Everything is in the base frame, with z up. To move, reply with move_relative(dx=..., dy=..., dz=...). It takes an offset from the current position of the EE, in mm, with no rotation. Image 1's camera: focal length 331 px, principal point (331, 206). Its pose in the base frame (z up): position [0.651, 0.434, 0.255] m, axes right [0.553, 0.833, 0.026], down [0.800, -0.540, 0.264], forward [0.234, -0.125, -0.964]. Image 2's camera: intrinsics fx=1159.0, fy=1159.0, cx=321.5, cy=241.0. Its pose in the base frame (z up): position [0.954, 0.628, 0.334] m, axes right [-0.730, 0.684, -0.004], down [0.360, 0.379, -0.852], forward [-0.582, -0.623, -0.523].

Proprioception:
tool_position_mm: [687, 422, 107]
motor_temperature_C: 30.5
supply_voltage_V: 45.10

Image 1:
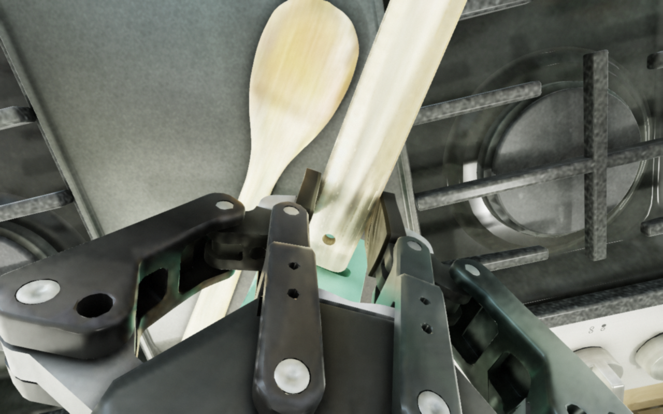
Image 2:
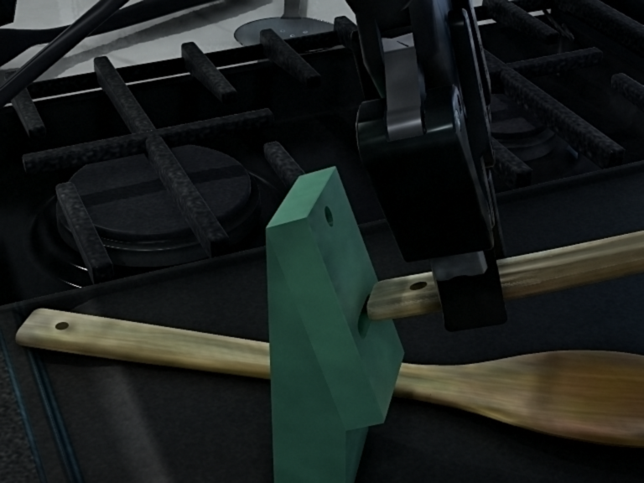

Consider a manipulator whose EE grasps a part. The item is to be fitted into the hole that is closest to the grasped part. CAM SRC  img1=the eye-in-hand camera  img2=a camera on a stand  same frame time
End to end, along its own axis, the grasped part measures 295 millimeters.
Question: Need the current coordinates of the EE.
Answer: [687, 422, 107]
